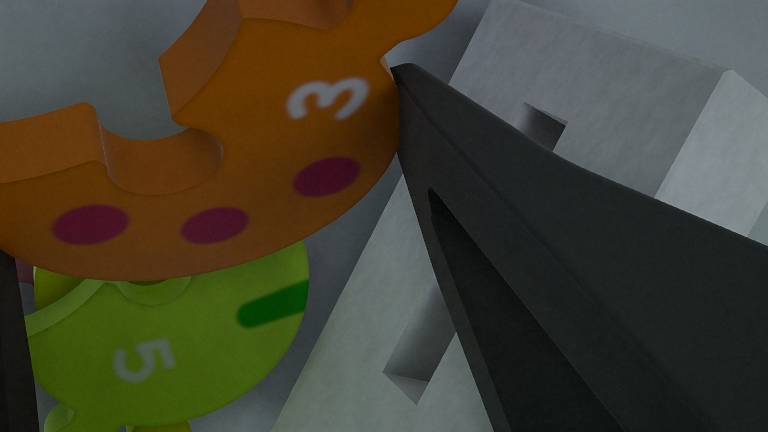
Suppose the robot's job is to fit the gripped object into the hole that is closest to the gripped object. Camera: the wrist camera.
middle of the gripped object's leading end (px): (323, 198)
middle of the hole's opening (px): (470, 253)
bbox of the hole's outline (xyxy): [382, 101, 568, 405]
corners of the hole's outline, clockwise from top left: (524, 101), (568, 121), (416, 405), (382, 372)
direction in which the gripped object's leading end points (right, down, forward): [0.57, 0.24, 0.79]
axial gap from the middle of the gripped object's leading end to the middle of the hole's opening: 31.3 mm
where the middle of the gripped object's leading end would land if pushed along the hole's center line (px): (471, 252)
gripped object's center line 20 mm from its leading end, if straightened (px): (200, 153)

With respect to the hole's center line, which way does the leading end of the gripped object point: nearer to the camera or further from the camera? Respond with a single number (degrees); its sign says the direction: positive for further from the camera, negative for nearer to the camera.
11

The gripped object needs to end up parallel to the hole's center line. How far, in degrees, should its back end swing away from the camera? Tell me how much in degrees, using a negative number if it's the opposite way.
11

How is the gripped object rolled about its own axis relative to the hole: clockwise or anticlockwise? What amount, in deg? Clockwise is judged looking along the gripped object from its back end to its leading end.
32 deg clockwise

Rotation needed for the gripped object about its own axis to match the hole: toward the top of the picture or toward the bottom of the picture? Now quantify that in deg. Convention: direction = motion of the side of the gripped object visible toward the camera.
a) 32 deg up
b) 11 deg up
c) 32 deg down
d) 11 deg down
a
